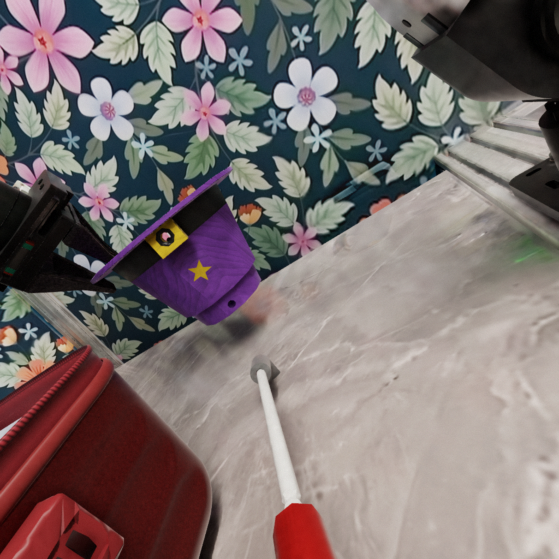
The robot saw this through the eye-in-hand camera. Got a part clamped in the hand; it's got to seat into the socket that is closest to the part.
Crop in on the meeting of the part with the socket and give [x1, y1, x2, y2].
[220, 310, 320, 410]
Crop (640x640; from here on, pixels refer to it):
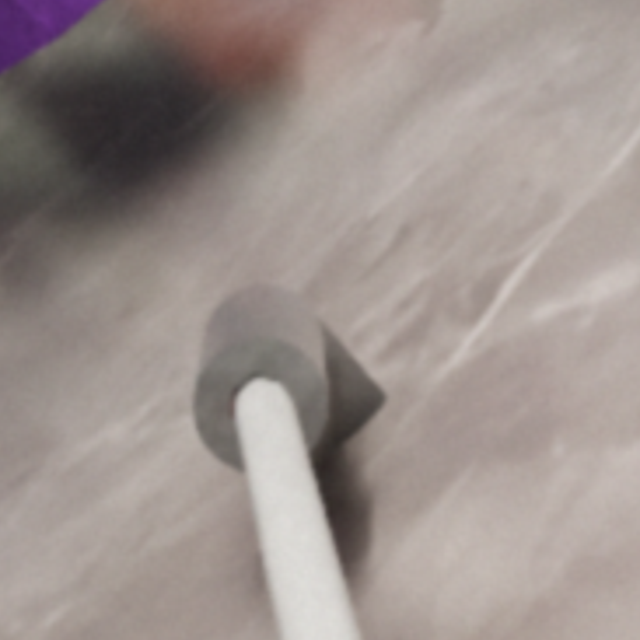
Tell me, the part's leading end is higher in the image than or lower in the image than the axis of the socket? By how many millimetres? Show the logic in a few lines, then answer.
Leading end at [257, 386], socket at [260, 406]
Gap along the axis ≈ 2.0 mm
Pushed straight in, it lands at [258, 382]
Its miss has a component of 23.7 px up in the image
Scale that way ≈ 9.07 px/mm
Offset = 23.7 / 9.07 = 2.6 mm
=> 2.6 mm higher
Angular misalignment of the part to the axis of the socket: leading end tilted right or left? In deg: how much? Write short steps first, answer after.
Leading end at [257, 386]
50 mm back along its center line: [298, 553]
If it were straight, that would be at [252, 503]
The difference has a component of 46.6 px right
At about 11.28 px/mm, that's 46.6 / 11.28 = 4.1 mm
Its back end leans asin(4.1 / 50) = 5° that way, so its leading end points left
=> 5 deg left
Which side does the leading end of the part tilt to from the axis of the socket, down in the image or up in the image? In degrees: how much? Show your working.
Leading end at [257, 386]
50 mm back along its center line: [298, 553]
If it were straight, that would be at [252, 503]
The difference has a component of 51.6 px down in the image
At about 11.43 px/mm, that's 51.6 / 11.43 = 4.5 mm
Its back end leans asin(4.5 / 50) = 5° that way, so its leading end points up in the image
=> 5 deg up
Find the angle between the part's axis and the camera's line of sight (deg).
17
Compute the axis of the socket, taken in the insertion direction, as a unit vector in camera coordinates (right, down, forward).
[-0.04, 0.05, 1.00]
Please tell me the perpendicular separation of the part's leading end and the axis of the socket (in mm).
2.6
